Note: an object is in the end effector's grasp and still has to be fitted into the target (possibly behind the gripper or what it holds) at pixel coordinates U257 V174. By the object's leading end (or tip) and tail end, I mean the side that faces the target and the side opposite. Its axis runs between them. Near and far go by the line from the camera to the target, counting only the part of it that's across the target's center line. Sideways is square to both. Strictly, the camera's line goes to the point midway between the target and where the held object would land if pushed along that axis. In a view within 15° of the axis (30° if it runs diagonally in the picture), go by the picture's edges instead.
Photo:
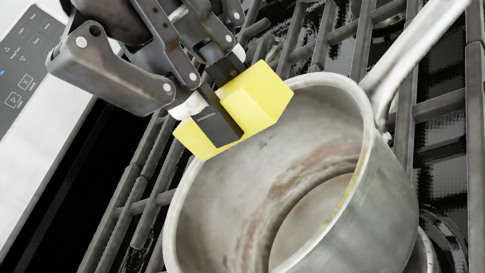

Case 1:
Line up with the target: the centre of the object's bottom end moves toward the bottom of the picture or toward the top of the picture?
down

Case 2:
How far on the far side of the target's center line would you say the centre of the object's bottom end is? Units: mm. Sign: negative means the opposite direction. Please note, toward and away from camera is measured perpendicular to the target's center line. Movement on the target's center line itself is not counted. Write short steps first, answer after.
Leading end at (245, 130), target at (257, 174)
Gap along the axis ≈ 13.1 mm
Pushed straight in, it lands at (259, 142)
Its miss has a component of 19.2 px to the far side
Scale that way ≈ 0.85 px/mm
Offset = 19.2 / 0.85 = 22.6 mm
=> 22.6

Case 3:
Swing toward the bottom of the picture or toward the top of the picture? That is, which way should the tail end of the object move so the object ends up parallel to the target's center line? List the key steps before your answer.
Leading end at (245, 130)
10 mm back along its center line: (234, 119)
If it were straight, that would be at (234, 120)
The difference has a component of 1.1 px toward the top of the picture
At about 1.66 px/mm, that's 1.1 / 1.66 = 0.7 mm
Its tail end leans asin(0.7 / 10) = 4° that way, so its leading end points toward the bottom of the picture
=> down

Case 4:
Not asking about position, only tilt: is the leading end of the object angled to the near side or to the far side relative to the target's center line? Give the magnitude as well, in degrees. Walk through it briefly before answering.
If it were straight, the object would be seen about 62° from end-on
It's seen about 76° from end-on
Its tail end leans 76 - 62 = 14° to the far side, so its leading end points to the near side
=> 14° to the near side

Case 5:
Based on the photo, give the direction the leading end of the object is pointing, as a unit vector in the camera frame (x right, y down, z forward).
[0.69, 0.69, 0.24]

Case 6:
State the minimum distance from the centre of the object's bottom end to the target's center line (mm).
27.3
